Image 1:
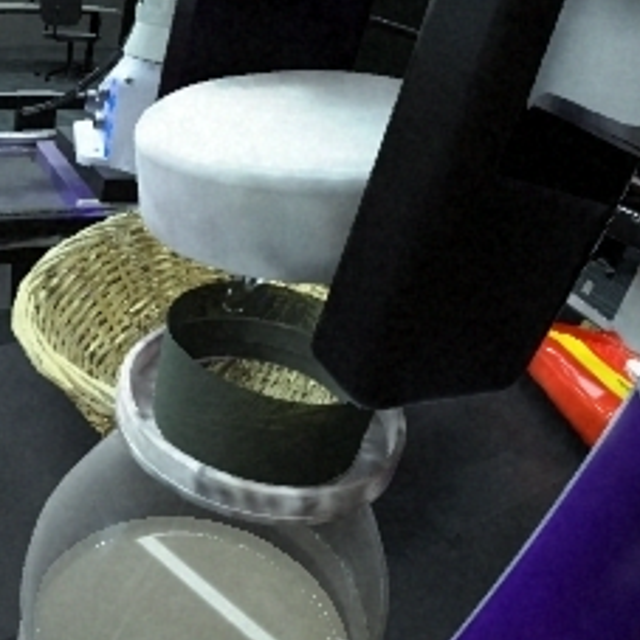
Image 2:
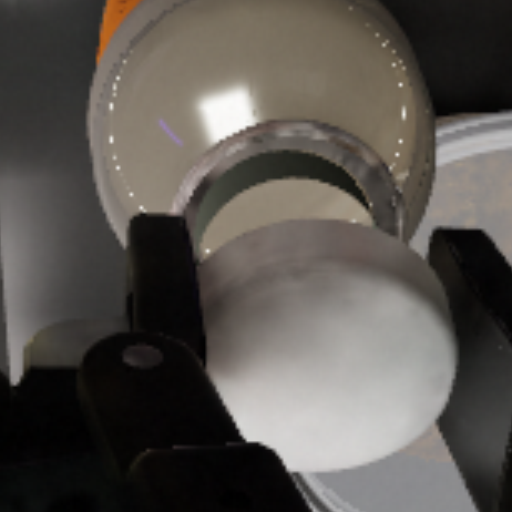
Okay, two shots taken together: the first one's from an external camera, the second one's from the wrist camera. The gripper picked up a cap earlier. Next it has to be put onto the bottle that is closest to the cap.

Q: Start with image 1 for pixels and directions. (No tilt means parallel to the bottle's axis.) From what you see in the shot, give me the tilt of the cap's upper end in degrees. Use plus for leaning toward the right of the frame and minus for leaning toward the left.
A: -12.0°
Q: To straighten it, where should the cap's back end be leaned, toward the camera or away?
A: It should be leaned away from the camera.
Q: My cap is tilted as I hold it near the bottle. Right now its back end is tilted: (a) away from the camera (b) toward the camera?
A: b
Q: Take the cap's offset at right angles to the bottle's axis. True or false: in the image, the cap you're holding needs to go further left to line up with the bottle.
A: False
